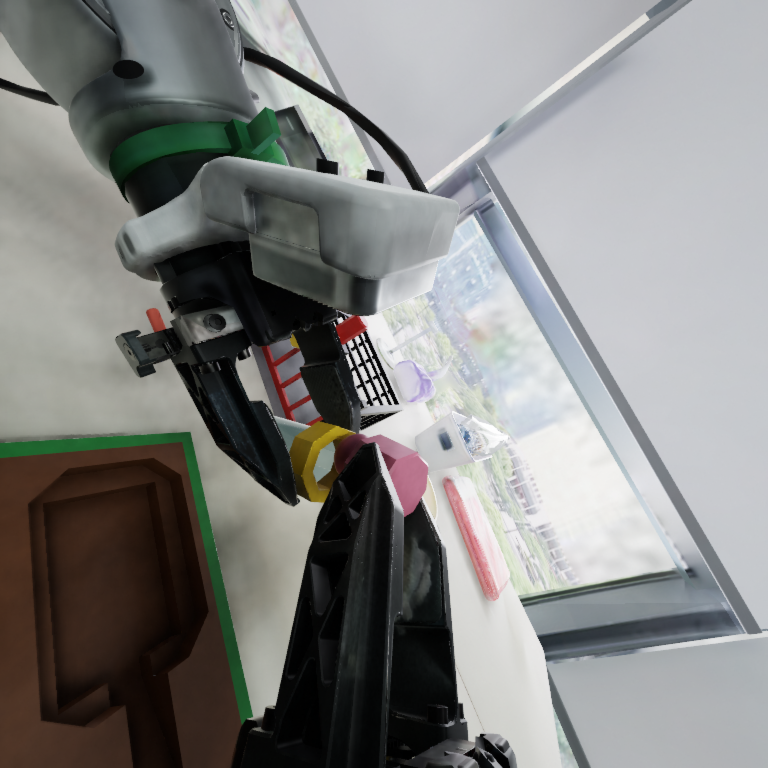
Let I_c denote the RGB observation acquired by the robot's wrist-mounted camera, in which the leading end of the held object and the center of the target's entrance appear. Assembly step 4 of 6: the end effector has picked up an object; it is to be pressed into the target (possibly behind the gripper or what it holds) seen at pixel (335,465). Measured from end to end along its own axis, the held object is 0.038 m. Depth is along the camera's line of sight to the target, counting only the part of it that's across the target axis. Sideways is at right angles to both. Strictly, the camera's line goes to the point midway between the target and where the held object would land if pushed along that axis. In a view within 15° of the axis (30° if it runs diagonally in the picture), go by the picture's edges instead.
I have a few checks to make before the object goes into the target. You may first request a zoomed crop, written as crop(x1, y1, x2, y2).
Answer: crop(290, 380, 450, 540)
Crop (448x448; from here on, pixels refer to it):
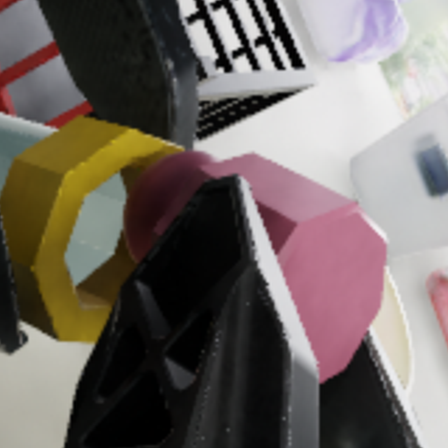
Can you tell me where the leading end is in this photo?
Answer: [168, 204]
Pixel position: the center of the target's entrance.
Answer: [127, 238]
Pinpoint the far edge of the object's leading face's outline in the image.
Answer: [205, 219]
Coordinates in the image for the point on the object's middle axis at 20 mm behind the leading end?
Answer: [242, 251]
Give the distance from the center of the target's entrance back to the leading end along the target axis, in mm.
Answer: 3.1
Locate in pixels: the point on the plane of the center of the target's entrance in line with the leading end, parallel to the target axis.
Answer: [155, 199]
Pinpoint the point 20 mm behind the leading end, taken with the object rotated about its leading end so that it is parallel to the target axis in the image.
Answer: [258, 233]
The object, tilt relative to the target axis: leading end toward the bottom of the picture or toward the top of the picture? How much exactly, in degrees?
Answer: 9 degrees up
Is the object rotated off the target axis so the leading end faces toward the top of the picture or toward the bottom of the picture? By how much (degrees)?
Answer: 9 degrees up
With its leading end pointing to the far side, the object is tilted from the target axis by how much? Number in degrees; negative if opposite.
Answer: 5
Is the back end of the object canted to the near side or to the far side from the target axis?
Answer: Near side
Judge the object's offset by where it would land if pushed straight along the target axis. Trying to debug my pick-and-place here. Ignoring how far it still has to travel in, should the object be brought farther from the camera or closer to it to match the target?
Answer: Closer
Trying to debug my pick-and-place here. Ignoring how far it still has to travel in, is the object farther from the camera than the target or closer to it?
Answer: Farther
